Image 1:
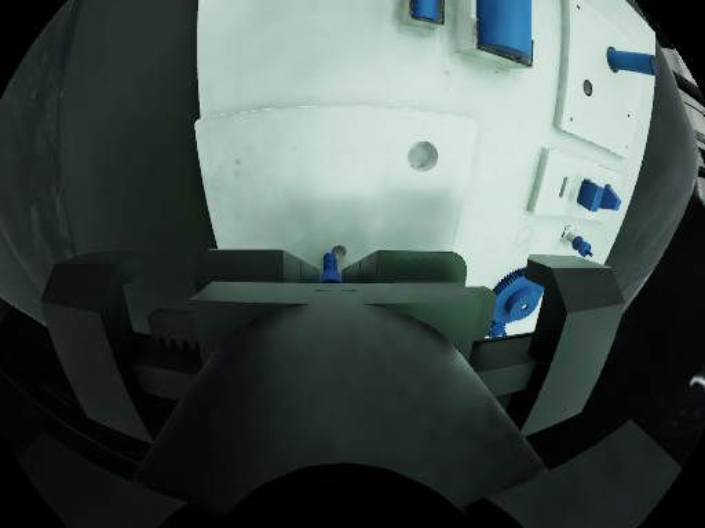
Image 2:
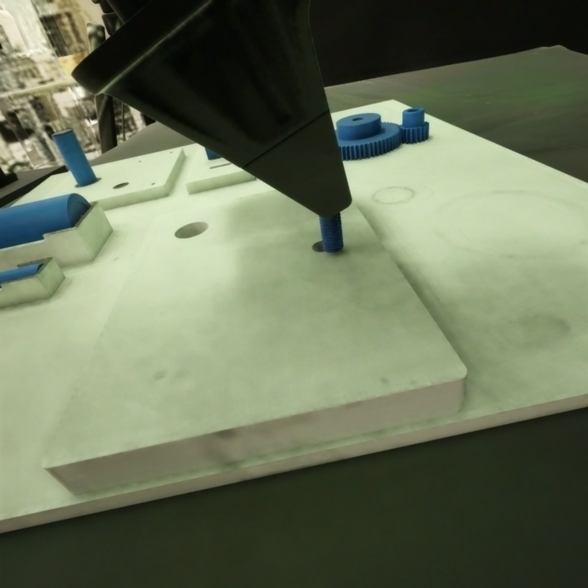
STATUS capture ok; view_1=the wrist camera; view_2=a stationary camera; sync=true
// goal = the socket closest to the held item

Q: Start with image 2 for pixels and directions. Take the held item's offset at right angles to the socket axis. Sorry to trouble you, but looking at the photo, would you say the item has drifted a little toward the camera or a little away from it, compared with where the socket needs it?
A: toward
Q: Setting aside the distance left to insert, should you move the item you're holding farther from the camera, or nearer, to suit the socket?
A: Farther
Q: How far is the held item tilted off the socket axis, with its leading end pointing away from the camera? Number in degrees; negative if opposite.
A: 0
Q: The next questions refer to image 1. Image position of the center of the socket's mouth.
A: (338, 252)
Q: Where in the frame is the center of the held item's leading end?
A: (329, 258)
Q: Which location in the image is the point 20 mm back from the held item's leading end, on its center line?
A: (330, 278)
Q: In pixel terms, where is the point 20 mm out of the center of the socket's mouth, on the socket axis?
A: (340, 271)
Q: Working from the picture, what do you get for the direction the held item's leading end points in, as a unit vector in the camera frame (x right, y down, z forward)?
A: [-0.09, -0.58, 0.81]
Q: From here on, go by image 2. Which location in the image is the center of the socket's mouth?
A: (323, 245)
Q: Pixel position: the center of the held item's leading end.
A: (333, 247)
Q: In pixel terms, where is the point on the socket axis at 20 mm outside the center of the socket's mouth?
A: (316, 198)
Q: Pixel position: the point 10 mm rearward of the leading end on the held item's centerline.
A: (330, 224)
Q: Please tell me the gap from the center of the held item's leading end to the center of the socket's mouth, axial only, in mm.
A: 1.5 mm
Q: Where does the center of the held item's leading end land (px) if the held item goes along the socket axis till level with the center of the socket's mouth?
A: (333, 250)
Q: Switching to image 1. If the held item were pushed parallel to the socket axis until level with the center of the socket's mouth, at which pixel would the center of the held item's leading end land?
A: (329, 256)
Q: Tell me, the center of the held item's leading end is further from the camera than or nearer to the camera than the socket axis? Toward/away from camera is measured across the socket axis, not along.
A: Further
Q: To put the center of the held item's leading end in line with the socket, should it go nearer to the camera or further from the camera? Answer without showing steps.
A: Nearer
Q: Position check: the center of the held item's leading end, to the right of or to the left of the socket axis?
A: Left
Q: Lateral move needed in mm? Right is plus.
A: 5.8 mm
